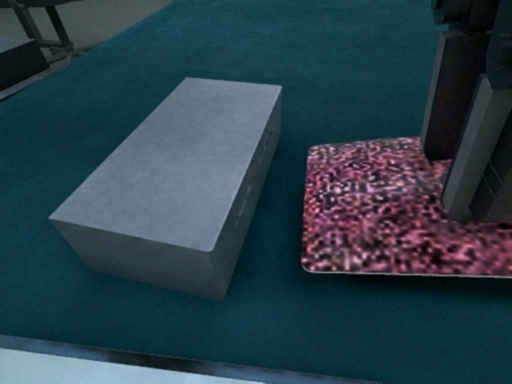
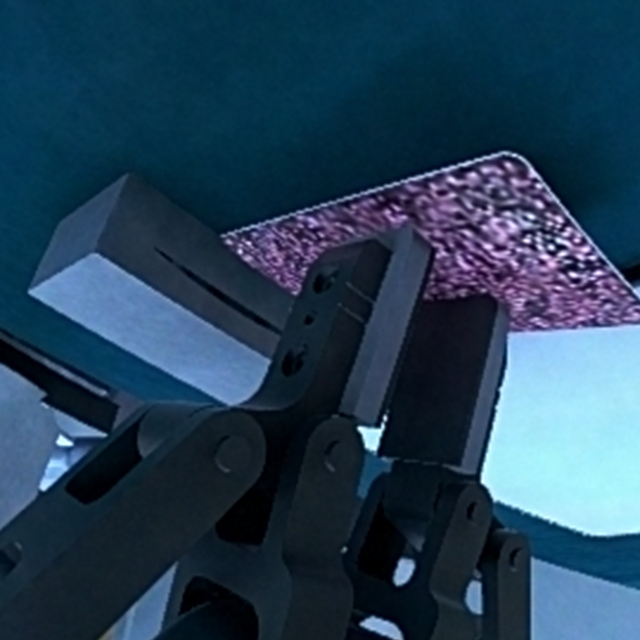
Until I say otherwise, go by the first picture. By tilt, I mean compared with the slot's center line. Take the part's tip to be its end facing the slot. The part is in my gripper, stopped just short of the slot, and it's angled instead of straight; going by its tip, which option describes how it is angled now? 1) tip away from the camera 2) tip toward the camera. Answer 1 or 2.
1
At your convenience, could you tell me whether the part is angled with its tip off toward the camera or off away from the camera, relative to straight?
Away
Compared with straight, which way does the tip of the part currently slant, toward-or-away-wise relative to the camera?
Away from the camera
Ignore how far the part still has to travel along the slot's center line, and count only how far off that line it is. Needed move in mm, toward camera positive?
-3.3 mm
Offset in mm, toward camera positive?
3.3 mm
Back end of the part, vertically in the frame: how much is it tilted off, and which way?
12°, up
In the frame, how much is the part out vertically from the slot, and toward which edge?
7.2 mm, toward the bottom edge
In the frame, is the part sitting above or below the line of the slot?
Below
